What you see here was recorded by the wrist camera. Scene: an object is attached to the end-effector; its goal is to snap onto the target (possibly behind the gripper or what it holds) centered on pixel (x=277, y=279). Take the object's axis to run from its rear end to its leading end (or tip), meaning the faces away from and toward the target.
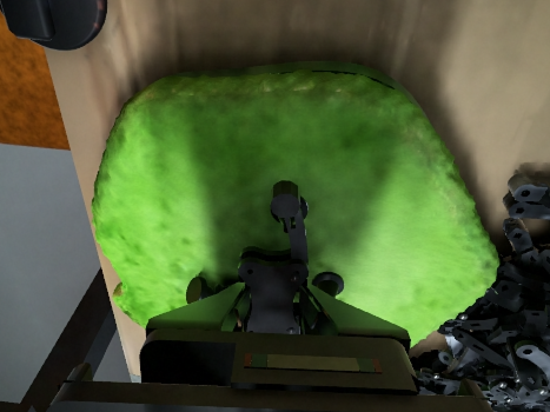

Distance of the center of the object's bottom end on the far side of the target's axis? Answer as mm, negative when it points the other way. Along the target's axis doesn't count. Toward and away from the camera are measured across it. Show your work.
Leading end at x=273, y=288, target at x=277, y=279
Gap along the axis ≈ 13.3 mm
Pushed straight on, it lands at x=276, y=268
Its miss has a component of 11.4 px closer to the camera
Scale that way ≈ 1.48 px/mm
Offset = 11.4 / 1.48 = 7.7 mm
So: -7.7
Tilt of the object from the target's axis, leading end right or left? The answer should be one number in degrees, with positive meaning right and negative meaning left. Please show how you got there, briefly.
Leading end at x=273, y=288
10 mm back along its center line: x=272, y=305
If it were straight, that would be at x=270, y=305
The difference has a component of 1.8 px right
At about 2.3 px/mm, that's 1.8 / 2.3 = 0.8 mm
Its rear end leans asin(0.8 / 10) = 5° that way, so its leading end points left
So: -5
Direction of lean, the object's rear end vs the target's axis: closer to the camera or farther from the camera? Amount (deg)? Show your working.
If it were straight, the object would be seen about 47° from end-on
It's seen about 46° from end-on
Its rear end leans 47 - 46 = 1° closer to the camera, so its leading end points farther from the camera
So: closer, 1°
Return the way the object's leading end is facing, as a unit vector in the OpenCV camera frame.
[0.01, -0.62, 0.79]
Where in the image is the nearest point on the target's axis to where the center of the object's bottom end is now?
x=274, y=300
